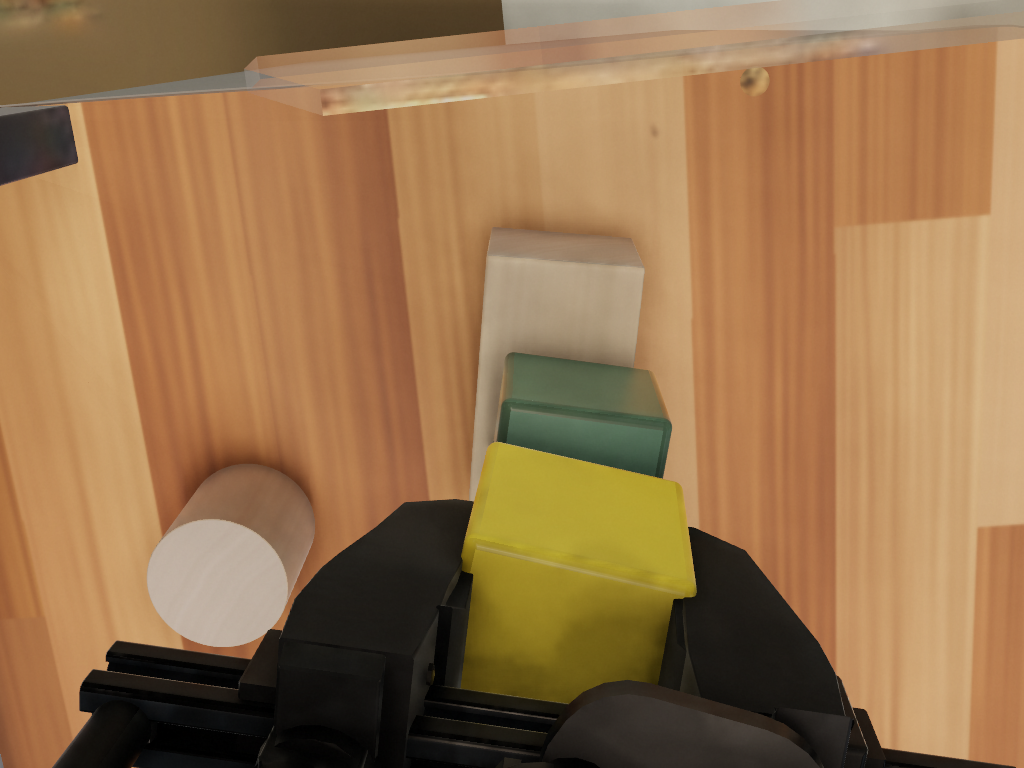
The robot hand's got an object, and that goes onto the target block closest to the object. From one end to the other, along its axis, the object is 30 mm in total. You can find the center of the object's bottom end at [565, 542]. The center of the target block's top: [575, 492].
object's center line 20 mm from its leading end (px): [560, 613]
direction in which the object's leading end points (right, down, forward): [0.08, -0.34, 0.94]
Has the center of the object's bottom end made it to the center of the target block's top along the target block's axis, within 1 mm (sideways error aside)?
no
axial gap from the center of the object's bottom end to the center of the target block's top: 19.7 mm
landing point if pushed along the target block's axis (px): [562, 491]
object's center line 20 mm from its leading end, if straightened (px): [570, 607]
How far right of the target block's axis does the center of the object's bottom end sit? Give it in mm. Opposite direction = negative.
-2.1
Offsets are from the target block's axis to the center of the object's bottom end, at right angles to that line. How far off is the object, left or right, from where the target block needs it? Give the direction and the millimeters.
2.1 mm left
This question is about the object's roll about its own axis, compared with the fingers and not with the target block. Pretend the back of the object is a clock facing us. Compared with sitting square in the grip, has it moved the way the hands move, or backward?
It has moved the way the hands move, 6°.
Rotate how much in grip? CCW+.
+6°
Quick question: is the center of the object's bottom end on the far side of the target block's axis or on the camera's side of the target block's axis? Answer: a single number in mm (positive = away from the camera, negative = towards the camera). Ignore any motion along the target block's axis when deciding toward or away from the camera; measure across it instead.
-0.3
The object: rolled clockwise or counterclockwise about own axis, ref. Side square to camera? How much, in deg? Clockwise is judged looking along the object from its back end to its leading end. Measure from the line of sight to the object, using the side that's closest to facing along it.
9° clockwise
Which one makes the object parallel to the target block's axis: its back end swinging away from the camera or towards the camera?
towards
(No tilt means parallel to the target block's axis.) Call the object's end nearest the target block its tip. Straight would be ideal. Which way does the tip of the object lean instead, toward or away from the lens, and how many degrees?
Toward the lens, 3°
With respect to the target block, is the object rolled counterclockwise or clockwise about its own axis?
clockwise
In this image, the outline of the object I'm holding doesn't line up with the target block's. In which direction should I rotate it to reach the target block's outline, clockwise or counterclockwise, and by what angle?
Counterclockwise, 4°.
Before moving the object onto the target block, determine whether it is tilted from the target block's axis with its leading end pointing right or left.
right
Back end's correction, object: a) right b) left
a
